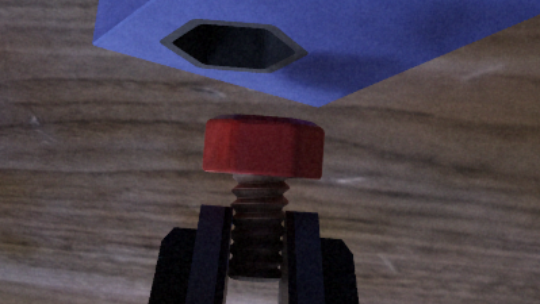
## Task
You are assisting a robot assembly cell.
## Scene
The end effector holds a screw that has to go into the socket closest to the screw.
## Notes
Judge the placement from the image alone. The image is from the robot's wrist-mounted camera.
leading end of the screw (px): [266, 118]
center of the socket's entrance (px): [233, 47]
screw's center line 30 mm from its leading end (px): [255, 262]
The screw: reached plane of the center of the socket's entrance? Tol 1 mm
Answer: no
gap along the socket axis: 14 mm
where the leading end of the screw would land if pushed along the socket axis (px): [270, 56]
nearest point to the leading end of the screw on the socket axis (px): [228, 110]
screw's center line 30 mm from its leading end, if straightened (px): [255, 260]
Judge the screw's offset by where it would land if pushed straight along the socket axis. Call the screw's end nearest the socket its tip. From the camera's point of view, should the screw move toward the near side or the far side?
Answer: Toward the near side.
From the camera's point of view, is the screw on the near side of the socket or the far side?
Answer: The far side.
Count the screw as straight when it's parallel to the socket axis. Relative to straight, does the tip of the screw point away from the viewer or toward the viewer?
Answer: toward
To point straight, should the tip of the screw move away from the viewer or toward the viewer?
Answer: away
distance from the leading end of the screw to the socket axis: 9 mm
